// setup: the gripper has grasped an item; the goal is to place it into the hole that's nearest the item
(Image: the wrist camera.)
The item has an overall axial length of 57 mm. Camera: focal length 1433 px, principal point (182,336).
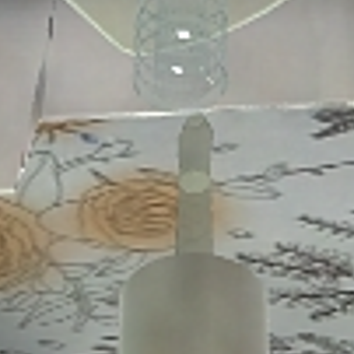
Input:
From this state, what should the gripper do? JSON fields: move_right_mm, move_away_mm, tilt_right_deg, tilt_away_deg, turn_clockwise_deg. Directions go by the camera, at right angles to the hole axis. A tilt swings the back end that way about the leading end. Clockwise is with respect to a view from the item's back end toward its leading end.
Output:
{"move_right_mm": -1.9, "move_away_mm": 2.1, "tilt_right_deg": 0, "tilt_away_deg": 9, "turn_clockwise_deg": 0}
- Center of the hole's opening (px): (180,88)
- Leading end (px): (195,119)
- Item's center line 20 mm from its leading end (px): (194,248)
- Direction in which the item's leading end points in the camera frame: [0.01, -0.79, 0.61]
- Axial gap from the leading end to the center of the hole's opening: 6.1 mm
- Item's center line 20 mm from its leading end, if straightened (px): (191,266)
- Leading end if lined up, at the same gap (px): (178,129)
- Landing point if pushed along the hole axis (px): (196,77)
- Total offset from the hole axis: 2.8 mm
